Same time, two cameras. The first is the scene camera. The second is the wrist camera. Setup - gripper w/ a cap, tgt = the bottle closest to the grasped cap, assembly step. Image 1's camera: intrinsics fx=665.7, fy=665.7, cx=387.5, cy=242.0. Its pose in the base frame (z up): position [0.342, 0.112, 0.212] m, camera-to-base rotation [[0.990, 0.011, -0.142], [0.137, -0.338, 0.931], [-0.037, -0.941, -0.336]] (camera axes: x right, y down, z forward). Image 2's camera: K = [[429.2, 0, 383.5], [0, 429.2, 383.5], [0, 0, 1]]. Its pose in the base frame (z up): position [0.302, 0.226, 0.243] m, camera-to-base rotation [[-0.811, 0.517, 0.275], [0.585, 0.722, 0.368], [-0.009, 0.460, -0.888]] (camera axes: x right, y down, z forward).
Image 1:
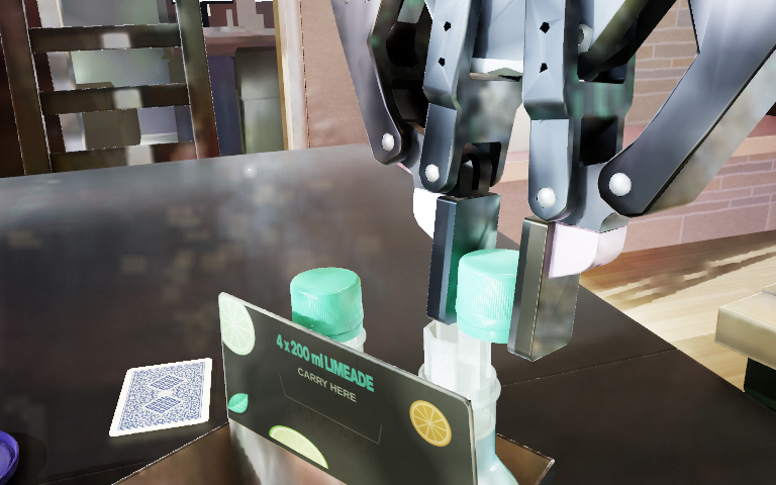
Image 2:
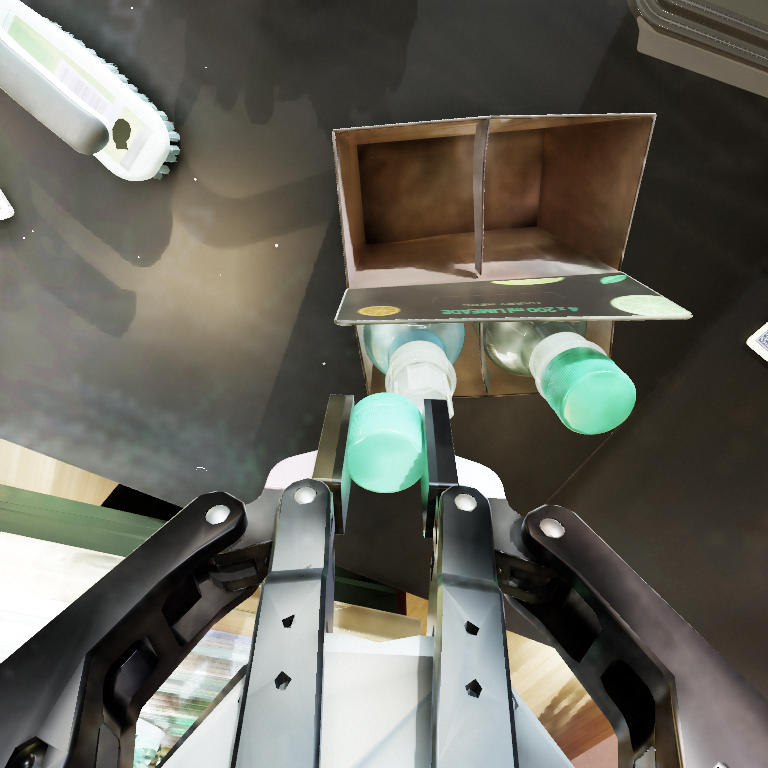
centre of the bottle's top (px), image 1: (457, 329)
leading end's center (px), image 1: (498, 325)
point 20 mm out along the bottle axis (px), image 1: (457, 268)
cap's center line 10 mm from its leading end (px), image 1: (500, 293)
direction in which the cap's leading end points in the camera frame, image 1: [-0.01, 0.96, 0.29]
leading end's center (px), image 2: (385, 423)
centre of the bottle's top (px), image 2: (424, 409)
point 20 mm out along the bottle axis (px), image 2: (429, 444)
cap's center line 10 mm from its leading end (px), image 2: (385, 443)
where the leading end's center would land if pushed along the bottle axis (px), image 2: (385, 416)
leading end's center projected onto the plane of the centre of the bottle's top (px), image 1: (498, 339)
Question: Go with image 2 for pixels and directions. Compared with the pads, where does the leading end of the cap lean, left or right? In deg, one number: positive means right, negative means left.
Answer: -1
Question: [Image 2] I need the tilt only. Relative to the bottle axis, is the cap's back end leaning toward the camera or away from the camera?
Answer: away
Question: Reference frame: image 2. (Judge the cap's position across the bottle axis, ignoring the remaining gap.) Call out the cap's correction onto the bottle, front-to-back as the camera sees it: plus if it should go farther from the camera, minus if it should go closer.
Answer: -2 mm
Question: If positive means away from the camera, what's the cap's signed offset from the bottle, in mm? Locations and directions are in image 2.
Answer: +2 mm
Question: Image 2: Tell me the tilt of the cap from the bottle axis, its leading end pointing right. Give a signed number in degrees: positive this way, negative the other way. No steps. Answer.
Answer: 1
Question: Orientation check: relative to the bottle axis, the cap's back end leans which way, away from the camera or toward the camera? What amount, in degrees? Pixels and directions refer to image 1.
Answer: 3° away
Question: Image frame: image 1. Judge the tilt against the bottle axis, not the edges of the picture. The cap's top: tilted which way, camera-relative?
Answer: Away from the camera.
